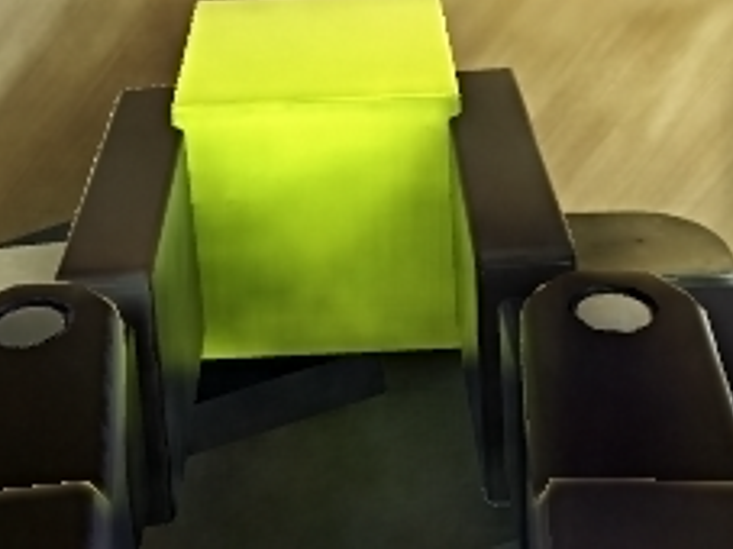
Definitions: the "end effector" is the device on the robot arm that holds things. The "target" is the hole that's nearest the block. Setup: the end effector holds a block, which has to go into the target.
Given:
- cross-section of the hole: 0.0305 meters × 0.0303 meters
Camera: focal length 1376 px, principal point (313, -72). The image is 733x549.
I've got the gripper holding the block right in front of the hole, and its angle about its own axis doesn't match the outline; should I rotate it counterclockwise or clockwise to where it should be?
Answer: Rotate it 6° counterclockwise.
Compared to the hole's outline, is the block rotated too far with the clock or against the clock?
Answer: with
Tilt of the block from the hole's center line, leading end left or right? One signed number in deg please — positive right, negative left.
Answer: -13
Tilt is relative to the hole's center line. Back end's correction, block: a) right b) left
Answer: b
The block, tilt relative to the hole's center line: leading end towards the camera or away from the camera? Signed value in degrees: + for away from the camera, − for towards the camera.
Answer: 3
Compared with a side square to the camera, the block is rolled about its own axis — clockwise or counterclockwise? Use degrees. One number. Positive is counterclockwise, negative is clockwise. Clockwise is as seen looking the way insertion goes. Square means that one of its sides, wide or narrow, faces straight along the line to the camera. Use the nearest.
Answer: -2
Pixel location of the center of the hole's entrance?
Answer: (229, 347)
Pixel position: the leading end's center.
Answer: (331, 278)
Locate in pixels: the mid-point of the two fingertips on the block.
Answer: (322, 185)
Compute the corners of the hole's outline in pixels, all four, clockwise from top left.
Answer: (100, 310), (350, 228), (387, 392), (80, 491)
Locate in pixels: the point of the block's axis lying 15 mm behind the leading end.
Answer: (322, 148)
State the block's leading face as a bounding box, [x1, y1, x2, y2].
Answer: [196, 208, 467, 362]
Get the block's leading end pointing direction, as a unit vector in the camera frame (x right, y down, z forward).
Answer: [0.06, 0.94, 0.33]
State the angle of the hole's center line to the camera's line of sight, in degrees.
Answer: 57
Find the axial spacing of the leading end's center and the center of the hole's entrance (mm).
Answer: 5
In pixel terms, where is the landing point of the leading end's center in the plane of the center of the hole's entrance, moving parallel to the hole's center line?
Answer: (344, 315)
